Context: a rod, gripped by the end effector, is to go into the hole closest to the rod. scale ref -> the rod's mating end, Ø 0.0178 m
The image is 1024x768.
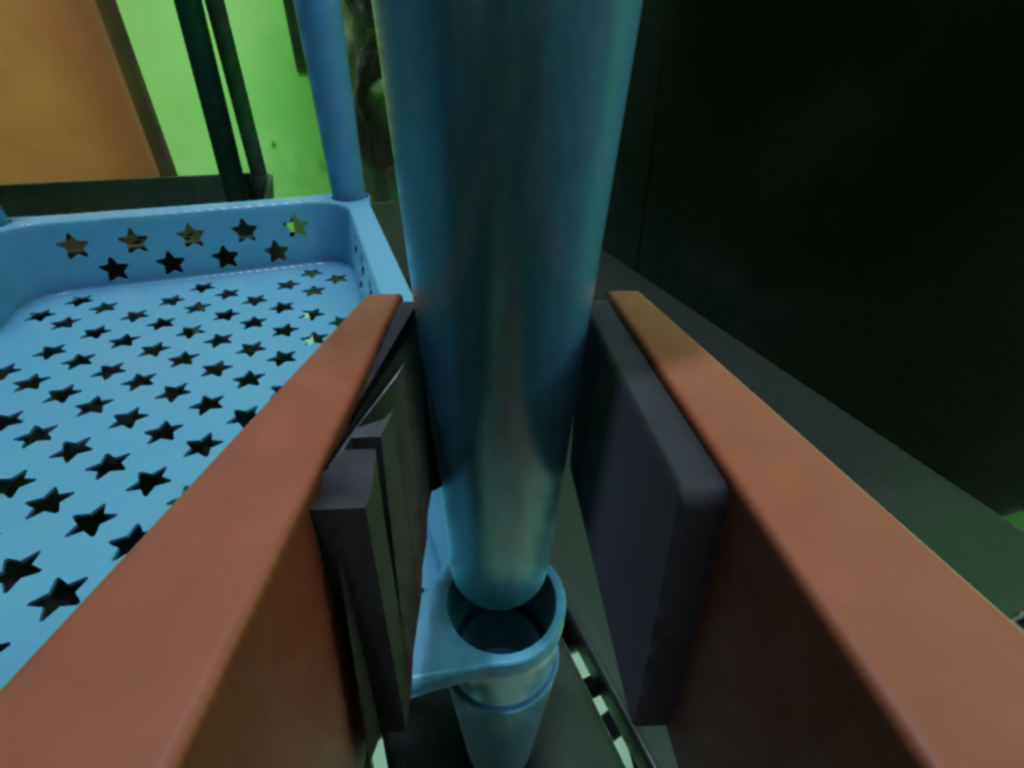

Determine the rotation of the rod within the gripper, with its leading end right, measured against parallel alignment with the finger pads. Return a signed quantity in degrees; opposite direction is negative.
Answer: -1
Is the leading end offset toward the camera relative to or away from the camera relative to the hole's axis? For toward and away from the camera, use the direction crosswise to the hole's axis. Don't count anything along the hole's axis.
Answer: away
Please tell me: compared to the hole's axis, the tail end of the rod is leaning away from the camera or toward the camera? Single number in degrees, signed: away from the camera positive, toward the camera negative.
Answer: -4
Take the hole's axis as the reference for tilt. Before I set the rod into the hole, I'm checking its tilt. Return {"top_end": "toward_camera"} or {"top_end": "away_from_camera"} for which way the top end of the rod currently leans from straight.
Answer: {"top_end": "toward_camera"}
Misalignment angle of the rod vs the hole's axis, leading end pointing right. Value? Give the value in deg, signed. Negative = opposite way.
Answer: 0
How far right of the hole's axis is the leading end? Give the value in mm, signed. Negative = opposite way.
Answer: -1
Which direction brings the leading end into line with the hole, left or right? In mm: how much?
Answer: right, 1 mm
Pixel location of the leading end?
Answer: [499, 565]
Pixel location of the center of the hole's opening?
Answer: [501, 597]
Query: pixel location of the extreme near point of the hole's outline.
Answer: [501, 653]
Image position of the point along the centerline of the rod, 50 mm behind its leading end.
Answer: [502, 347]
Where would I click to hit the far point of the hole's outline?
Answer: [502, 550]
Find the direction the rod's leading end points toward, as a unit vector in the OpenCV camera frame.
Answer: [-0.02, 0.76, 0.65]
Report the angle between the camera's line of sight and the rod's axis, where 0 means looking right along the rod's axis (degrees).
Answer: 29°
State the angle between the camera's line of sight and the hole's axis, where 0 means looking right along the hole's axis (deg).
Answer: 31°
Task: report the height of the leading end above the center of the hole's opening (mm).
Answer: 3 mm
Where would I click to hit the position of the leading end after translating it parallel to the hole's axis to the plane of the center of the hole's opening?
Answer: [499, 574]
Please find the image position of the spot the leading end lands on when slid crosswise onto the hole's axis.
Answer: [501, 589]
